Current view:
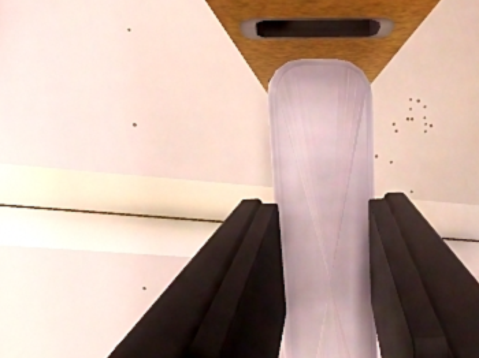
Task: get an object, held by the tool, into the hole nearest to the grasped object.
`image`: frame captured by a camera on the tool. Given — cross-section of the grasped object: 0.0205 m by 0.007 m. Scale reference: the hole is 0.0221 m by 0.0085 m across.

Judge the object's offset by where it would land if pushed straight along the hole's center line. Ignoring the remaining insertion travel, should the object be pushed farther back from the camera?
No.
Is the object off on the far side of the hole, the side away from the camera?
Yes
